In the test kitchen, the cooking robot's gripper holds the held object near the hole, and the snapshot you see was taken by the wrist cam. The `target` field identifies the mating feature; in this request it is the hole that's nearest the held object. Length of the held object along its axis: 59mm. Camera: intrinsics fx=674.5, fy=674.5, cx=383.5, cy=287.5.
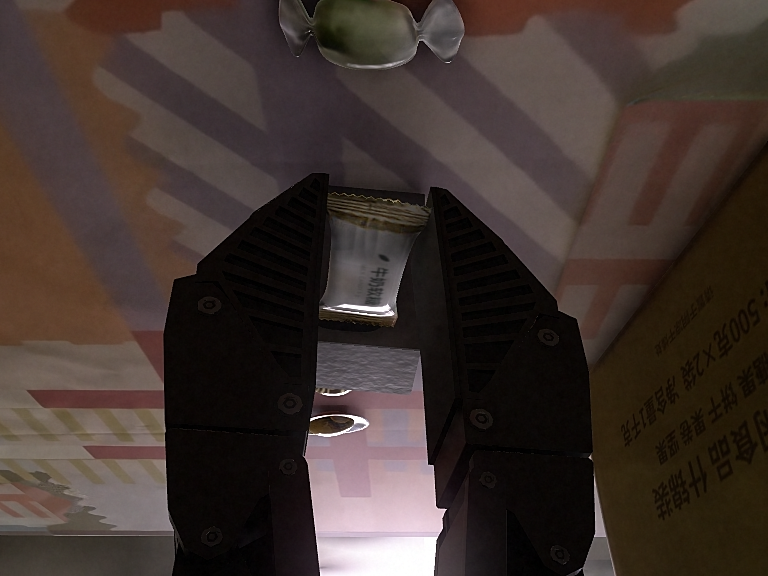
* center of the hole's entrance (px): [347, 319]
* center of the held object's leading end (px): [354, 322]
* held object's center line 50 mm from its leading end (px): [374, 219]
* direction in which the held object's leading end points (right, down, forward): [-0.14, 0.57, 0.81]
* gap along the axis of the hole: 2.1 mm
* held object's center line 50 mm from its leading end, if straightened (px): [361, 220]
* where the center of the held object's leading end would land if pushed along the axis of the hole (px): [354, 326]
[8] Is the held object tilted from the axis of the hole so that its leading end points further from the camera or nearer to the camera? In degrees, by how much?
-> nearer, 1 deg
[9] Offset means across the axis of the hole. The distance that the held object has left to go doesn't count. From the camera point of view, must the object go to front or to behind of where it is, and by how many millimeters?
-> To behind, 2.5 mm
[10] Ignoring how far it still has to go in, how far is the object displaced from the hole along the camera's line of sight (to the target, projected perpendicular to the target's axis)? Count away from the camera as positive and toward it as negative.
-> -2.5 mm
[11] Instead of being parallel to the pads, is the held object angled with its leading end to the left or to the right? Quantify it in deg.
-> right, 1 deg
